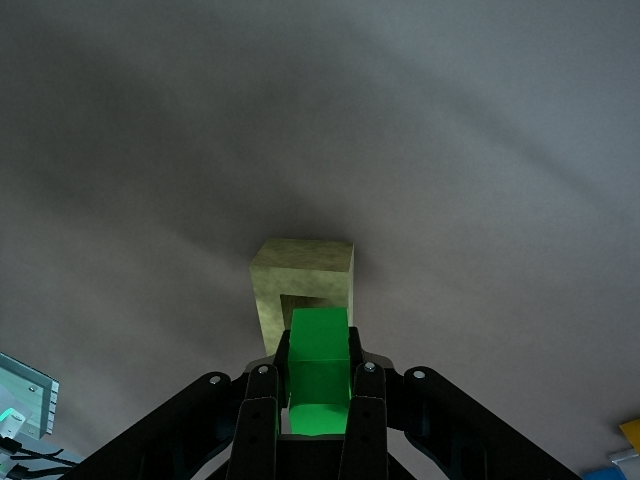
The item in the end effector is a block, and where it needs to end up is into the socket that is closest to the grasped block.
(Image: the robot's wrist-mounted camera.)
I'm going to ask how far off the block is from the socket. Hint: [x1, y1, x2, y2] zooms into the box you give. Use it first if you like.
[230, 220, 450, 440]
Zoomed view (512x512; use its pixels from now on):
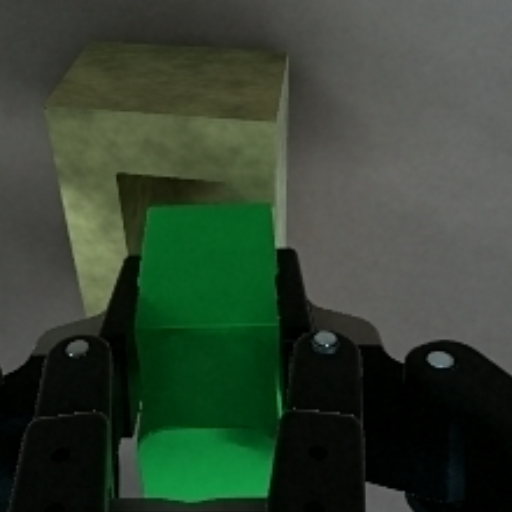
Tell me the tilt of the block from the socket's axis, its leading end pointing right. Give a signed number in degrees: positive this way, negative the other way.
-10
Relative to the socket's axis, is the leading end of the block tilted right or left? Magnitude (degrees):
10 deg left
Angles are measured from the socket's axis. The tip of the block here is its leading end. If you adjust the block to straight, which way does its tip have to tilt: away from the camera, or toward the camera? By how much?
Toward the camera, 3 degrees
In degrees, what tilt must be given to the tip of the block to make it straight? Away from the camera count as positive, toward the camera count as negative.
-3°
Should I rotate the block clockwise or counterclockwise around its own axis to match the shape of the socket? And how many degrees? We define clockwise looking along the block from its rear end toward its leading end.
1 deg clockwise
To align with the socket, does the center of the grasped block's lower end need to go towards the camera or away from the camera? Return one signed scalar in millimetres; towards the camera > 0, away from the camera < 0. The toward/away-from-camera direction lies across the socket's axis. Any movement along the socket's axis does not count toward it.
-9
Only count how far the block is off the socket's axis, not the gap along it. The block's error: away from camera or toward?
Toward the camera.
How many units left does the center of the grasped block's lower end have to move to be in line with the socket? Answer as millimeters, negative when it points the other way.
13
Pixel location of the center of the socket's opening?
(177, 258)
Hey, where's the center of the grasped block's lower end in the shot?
(215, 291)
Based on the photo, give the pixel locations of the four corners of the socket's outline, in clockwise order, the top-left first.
(115, 172), (226, 182), (232, 334), (137, 321)
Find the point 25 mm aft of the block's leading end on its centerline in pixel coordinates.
(214, 373)
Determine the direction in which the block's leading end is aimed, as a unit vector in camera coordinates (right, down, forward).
[0.01, -0.47, 0.88]
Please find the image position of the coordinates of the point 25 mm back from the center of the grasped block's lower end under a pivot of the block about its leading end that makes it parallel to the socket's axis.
(197, 373)
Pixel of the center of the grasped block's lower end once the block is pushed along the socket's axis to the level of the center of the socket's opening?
(224, 249)
